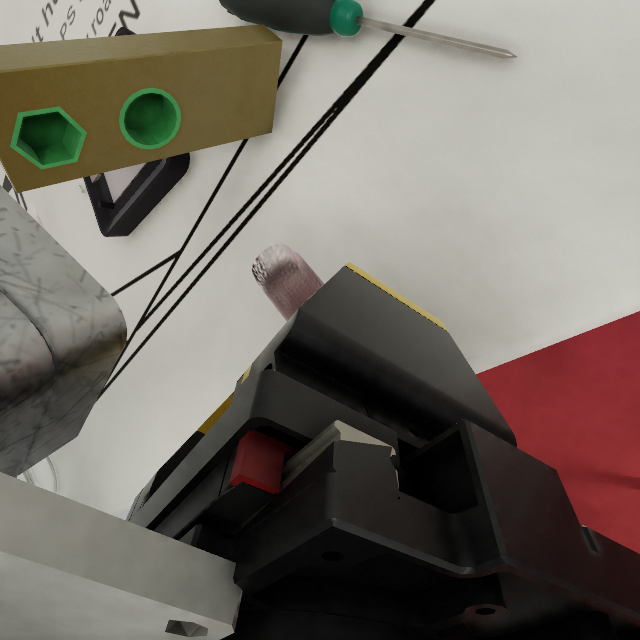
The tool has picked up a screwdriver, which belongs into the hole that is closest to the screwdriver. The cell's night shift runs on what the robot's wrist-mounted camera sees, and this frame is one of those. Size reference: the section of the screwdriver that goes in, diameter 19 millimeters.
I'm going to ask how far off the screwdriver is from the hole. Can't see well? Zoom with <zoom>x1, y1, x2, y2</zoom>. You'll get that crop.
<zoom>50, 50, 380, 380</zoom>
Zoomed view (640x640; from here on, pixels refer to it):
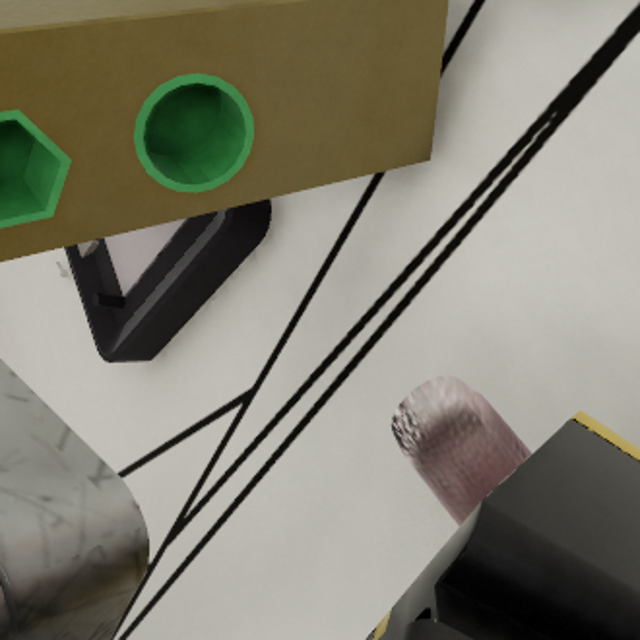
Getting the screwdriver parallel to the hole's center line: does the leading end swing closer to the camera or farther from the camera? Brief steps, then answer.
If it were straight, the screwdriver would be seen about 58° from end-on
It's seen about 66° from end-on
Its back end leans 66 - 58 = 8° farther from the camera, so its leading end points closer to the camera
Answer: Farther
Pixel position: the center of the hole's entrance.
(196, 136)
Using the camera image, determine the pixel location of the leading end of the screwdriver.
(420, 398)
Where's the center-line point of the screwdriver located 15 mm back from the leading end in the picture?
(467, 455)
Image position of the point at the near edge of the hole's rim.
(162, 95)
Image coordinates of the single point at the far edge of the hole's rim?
(227, 171)
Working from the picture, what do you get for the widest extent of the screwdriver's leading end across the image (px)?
81 px
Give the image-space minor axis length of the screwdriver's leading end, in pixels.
33 px
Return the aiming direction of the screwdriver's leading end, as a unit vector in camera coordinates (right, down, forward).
[-0.62, -0.75, 0.21]
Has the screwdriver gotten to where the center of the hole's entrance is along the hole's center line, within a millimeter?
No
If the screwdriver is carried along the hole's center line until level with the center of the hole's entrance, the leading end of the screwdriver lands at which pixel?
(197, 136)
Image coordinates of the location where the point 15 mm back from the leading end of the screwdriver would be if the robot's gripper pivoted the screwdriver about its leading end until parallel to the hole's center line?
(465, 451)
